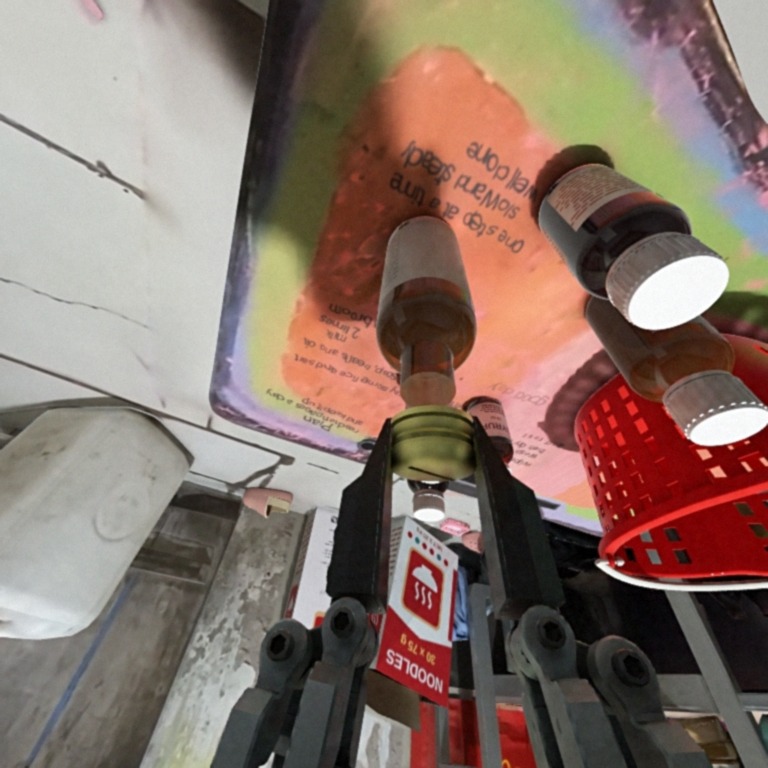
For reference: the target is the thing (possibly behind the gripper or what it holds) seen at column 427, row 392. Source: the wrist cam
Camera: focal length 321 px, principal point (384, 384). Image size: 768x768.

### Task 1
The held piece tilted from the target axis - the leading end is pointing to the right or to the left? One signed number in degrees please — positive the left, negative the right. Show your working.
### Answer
Leading end at (431, 422)
10 mm back along its center line: (432, 448)
If it were straight, that would be at (432, 444)
The difference has a component of 0.3 px to the left
At about 2.87 px/mm, that's 0.3 / 2.87 = 0.1 mm
Its rear end leans asin(0.1 / 10) = 1° that way, so its leading end points to the right
Final answer: -1

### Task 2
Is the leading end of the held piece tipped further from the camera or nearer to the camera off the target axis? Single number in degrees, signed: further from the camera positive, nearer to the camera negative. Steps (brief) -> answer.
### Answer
Leading end at (431, 422)
10 mm back along its center line: (432, 448)
If it were straight, that would be at (432, 444)
The difference has a component of 3.9 px further from the camera
At about 1.62 px/mm, that's 3.9 / 1.62 = 2.4 mm
Its rear end leans asin(2.4 / 10) = 14° that way, so its leading end points nearer to the camera
Final answer: -14

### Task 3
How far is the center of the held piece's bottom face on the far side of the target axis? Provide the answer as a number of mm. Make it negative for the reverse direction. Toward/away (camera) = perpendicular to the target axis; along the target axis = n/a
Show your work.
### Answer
Leading end at (431, 422), target at (427, 392)
Gap along the axis ≈ 14.0 mm
Pushed straight on, it lands at (430, 394)
Its miss has a component of 2.6 px further from the camera
Scale that way ≈ 1.71 px/mm
Offset = 2.6 / 1.71 = 1.5 mm
Final answer: 1.5

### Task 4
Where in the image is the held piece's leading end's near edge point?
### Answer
(430, 403)

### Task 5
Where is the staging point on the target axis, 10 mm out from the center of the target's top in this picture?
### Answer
(428, 411)

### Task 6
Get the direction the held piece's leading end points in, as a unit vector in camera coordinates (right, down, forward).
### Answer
[0.04, -0.86, 0.51]

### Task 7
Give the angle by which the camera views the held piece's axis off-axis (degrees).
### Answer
66

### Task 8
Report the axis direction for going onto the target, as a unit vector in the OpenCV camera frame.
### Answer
[0.07, -0.71, 0.70]

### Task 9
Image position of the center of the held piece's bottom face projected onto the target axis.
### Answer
(428, 419)

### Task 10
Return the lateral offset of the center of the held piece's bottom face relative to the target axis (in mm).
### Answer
1.7
